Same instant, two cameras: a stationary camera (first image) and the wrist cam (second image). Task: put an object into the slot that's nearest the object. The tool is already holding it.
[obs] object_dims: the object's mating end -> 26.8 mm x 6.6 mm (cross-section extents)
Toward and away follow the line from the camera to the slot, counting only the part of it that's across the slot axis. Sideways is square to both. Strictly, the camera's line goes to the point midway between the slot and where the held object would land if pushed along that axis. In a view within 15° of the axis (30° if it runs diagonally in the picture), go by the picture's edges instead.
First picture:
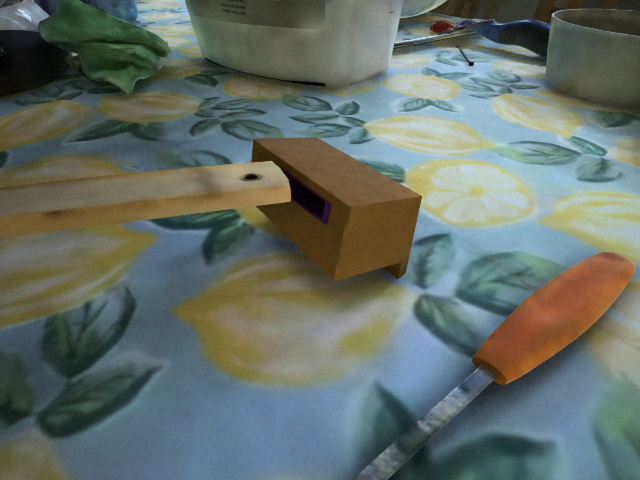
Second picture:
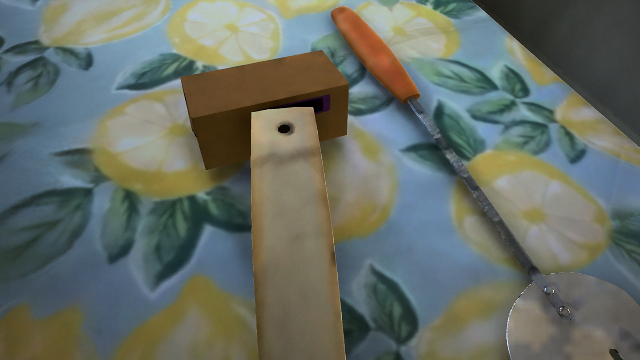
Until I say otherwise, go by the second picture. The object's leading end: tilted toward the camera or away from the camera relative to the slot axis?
toward
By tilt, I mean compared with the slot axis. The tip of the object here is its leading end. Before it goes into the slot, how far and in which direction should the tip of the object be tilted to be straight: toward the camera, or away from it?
2° away from the camera
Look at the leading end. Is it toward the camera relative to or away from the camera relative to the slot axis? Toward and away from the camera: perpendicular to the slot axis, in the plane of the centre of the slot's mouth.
toward
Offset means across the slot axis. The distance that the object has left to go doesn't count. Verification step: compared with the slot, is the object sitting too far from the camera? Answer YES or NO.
NO
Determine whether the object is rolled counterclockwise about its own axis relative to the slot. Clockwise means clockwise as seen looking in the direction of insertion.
yes
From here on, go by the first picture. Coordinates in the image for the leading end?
x=284, y=180
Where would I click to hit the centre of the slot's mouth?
x=302, y=195
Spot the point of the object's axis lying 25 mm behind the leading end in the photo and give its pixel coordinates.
x=216, y=187
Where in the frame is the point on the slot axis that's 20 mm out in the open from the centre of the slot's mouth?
x=253, y=201
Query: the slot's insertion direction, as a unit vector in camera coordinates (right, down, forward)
[0.81, -0.16, 0.56]
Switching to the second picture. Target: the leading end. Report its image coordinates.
x=281, y=112
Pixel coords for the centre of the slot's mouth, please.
x=294, y=111
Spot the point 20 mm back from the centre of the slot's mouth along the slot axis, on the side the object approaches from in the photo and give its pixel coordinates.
x=309, y=137
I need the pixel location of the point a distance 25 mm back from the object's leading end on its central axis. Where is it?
x=285, y=156
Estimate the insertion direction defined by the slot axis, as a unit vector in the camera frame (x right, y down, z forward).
[-0.36, -0.65, 0.67]
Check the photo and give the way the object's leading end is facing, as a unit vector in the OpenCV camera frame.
[-0.12, -0.78, 0.62]
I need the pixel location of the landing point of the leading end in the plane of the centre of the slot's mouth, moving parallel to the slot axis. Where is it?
x=278, y=107
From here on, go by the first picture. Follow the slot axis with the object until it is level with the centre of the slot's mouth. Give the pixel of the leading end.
x=294, y=179
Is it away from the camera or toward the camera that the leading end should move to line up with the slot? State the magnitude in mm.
4 mm toward
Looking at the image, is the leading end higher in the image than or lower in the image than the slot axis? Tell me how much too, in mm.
6 mm higher
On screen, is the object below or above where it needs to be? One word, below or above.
above
